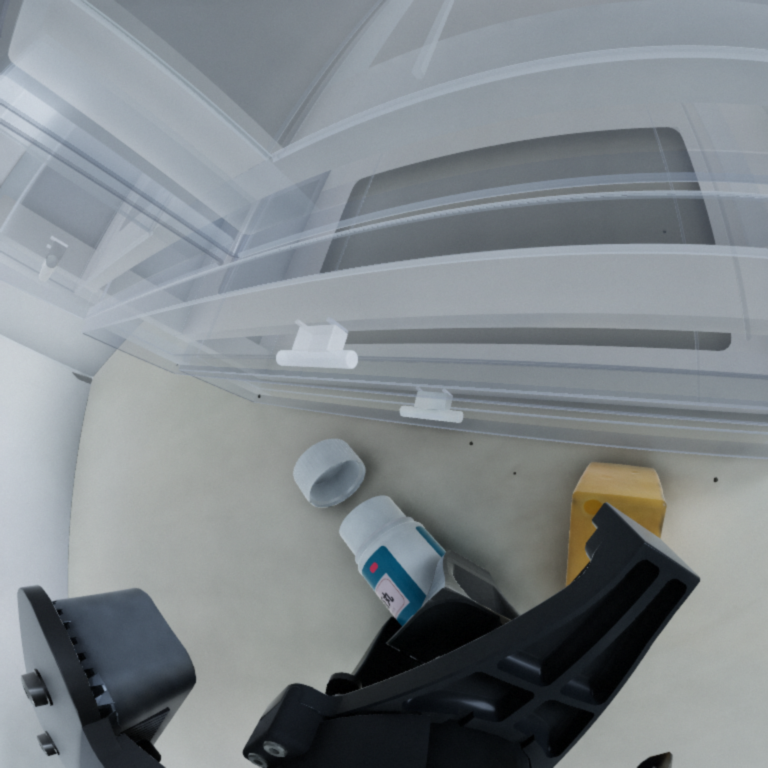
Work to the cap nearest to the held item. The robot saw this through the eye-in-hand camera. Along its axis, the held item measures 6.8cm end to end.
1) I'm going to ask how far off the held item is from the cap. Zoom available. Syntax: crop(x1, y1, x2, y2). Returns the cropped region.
crop(280, 420, 480, 620)
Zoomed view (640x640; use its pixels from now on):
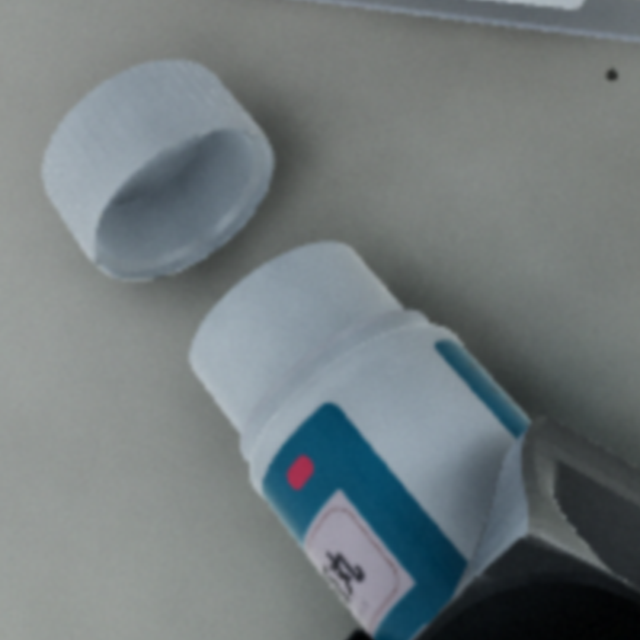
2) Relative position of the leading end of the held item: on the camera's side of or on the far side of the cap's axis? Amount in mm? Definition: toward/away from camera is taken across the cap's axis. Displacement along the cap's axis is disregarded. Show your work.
Leading end at [276, 313], cap at [185, 207]
Gap along the axis ≈ 26.1 mm
Pushed straight in, it lands at [187, 199]
Its miss has a component of 4.7 px towards the camera
Scale that way ≈ 3.24 px/mm
Offset = 4.7 / 3.24 = 1.5 mm
Answer: Camera's side, 1.5 mm
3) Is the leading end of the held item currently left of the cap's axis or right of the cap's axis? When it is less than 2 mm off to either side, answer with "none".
none
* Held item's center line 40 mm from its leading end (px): [436, 509]
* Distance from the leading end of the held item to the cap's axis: 1.8 mm
